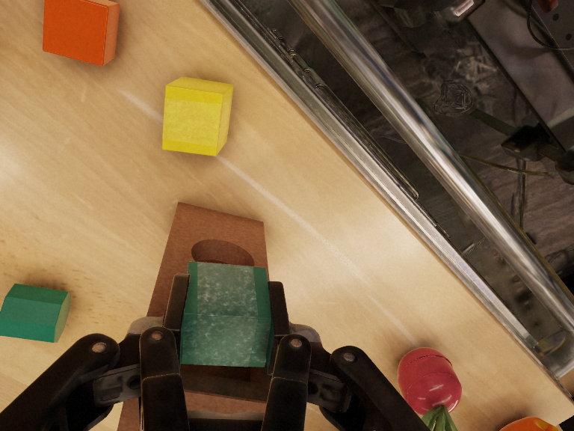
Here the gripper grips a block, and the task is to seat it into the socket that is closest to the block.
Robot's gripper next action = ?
Tilt the block's tail end 8° right, pivoting on its leading end. Move the block 2 mm away from the camera. Then push it straight in.
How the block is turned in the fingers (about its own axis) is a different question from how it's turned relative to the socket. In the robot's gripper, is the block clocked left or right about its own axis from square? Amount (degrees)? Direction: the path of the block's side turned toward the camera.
right, 2°
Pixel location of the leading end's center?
(221, 335)
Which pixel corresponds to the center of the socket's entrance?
(218, 341)
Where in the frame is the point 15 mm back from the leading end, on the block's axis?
(225, 308)
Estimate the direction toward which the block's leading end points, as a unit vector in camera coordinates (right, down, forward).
[-0.18, 0.90, 0.41]
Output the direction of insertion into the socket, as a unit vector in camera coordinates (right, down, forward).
[-0.31, 0.86, 0.41]
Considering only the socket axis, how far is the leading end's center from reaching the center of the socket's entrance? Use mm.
6 mm
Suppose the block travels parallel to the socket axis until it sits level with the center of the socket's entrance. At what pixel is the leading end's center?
(218, 345)
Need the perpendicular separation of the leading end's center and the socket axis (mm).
2 mm
